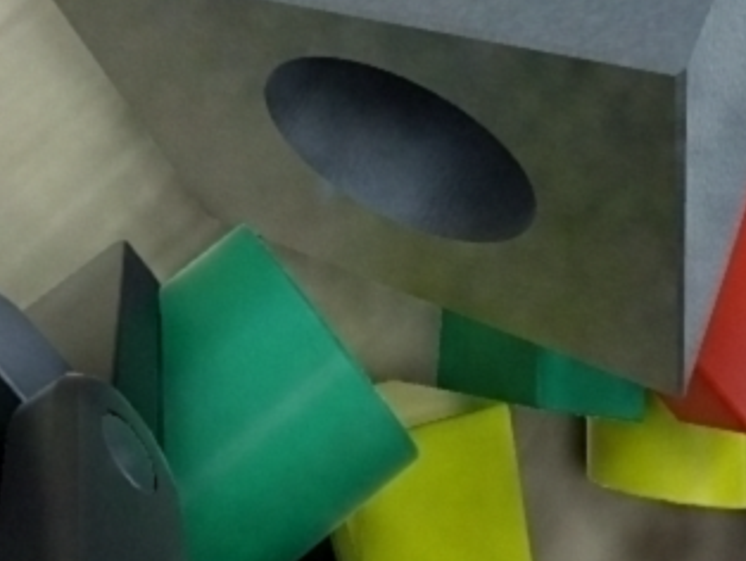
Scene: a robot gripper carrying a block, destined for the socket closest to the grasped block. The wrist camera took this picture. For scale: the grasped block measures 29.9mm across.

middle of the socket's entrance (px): (391, 155)
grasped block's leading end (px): (329, 333)
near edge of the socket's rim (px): (425, 87)
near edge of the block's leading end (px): (324, 319)
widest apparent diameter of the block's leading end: 292 px
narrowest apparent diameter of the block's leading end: 8 px
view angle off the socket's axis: 64°
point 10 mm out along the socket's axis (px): (349, 231)
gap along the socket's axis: 18 mm
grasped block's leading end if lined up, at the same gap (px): (311, 297)
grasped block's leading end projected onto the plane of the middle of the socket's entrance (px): (402, 197)
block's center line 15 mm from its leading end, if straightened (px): (259, 462)
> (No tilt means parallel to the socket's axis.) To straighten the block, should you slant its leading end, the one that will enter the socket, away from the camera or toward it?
away
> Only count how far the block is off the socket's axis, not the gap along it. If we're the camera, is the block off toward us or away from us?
away from us
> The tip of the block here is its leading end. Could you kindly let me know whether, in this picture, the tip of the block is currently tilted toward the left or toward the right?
The tip is tilted toward the right.
